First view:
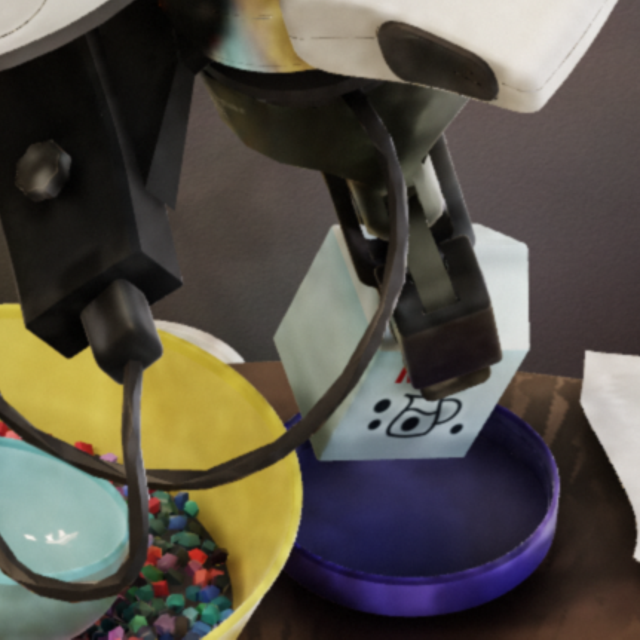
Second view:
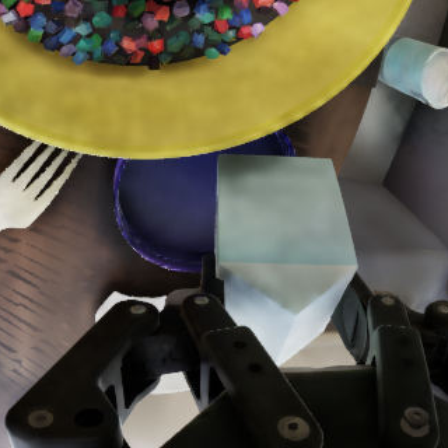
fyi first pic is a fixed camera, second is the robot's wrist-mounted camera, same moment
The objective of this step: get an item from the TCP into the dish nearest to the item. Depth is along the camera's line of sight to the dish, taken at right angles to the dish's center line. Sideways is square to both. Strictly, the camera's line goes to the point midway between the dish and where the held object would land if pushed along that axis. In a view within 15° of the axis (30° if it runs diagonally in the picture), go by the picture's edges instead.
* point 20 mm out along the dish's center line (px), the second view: (221, 219)
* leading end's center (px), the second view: (268, 196)
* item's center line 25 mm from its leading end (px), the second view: (271, 240)
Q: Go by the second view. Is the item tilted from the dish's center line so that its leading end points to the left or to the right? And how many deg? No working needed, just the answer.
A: 21° right
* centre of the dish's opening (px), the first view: (407, 478)
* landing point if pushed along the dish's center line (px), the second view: (258, 182)
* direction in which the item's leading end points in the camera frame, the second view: [0.07, -0.78, 0.62]
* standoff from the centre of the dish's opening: 14 mm
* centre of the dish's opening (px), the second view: (210, 196)
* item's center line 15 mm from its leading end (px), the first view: (384, 368)
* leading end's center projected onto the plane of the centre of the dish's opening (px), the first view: (367, 433)
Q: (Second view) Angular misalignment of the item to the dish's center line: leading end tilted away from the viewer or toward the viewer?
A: toward
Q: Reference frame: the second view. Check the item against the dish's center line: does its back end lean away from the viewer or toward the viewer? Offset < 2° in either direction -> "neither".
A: away
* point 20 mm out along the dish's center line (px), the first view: (407, 428)
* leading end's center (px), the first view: (367, 398)
